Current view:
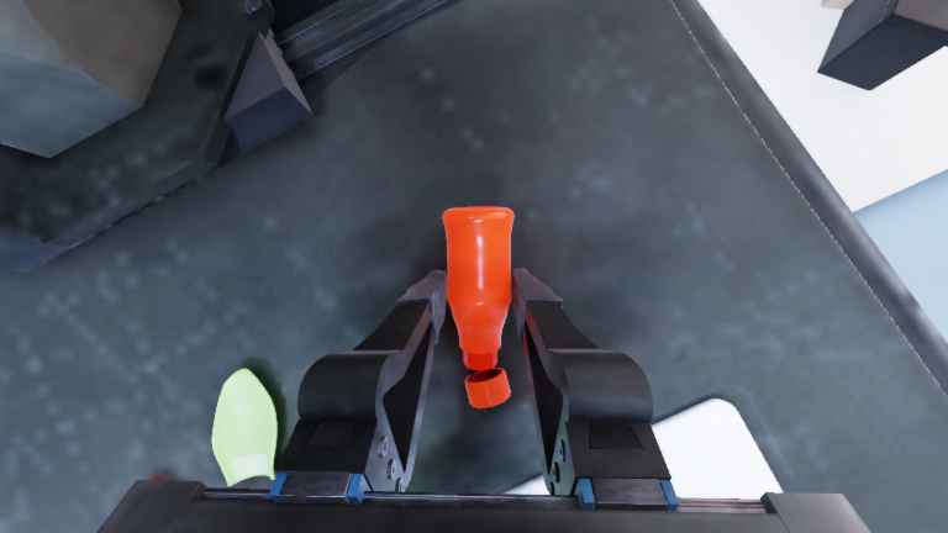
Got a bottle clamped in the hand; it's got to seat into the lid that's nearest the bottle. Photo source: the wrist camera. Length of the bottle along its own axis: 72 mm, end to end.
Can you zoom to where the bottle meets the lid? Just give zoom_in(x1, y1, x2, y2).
zoom_in(390, 220, 560, 390)
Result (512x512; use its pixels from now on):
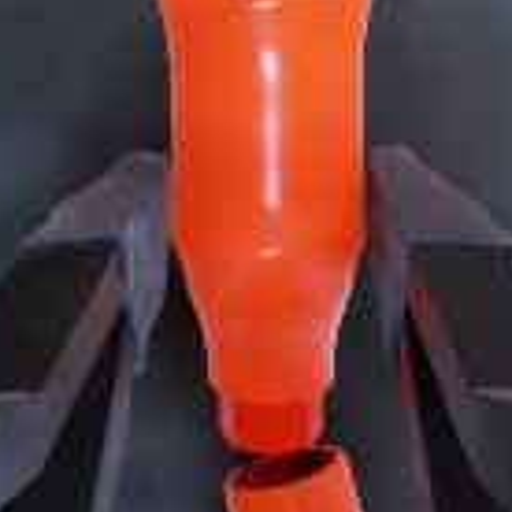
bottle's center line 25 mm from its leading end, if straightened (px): [231, 274]
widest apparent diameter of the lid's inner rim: 107 px
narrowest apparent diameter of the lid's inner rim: 31 px
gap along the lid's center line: 7.8 mm
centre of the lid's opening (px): [283, 467]
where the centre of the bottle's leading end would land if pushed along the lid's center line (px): [284, 478]
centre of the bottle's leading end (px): [272, 430]
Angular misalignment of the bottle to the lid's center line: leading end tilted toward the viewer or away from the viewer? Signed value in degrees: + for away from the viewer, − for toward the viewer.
15
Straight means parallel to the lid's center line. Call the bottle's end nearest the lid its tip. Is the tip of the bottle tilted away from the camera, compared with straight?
Yes
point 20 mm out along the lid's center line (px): [252, 347]
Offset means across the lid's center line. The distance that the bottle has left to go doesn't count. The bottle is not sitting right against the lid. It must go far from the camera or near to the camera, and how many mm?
Far from the camera, by 5.7 mm.
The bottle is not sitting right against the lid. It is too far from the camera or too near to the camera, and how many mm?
Too near to the camera, by 5.7 mm.
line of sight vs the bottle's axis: 62°
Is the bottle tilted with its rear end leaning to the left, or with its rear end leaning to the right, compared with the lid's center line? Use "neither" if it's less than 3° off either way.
right
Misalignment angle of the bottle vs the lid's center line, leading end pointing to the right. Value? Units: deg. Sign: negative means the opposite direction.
-12
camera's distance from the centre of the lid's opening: 17.8 cm
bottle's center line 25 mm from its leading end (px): [269, 278]
